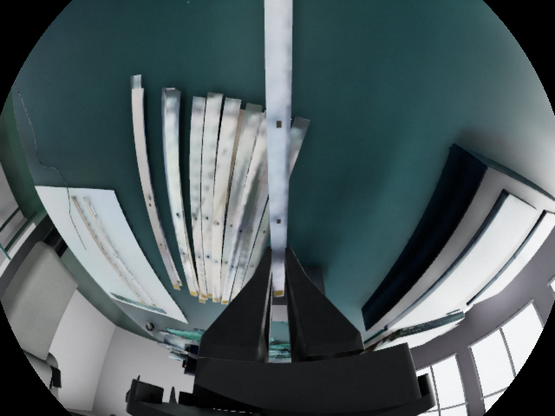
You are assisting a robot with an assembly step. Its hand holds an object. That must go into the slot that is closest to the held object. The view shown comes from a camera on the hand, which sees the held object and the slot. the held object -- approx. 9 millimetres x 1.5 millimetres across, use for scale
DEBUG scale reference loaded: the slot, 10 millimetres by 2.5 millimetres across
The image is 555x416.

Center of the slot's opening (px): (282, 298)
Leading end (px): (278, 296)
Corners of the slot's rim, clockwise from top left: (277, 297), (288, 297), (288, 299), (277, 299)
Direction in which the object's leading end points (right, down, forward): [0.00, 0.76, 0.65]
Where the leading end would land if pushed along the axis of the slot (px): (278, 298)
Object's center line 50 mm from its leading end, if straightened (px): (278, 262)
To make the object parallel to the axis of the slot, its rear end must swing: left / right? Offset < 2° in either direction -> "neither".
neither
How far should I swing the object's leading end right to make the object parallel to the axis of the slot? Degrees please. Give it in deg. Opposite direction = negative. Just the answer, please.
0.2
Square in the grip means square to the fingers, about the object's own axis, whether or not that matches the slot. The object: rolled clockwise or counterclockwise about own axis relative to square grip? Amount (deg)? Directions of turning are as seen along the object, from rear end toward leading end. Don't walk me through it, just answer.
Counterclockwise, 6.7°
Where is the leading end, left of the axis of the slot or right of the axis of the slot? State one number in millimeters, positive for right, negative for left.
-4
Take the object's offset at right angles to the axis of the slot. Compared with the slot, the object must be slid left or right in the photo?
Right
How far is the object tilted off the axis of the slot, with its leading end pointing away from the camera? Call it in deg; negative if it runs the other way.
3.4
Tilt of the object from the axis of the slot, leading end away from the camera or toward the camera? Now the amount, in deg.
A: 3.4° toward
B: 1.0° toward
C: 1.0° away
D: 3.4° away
D
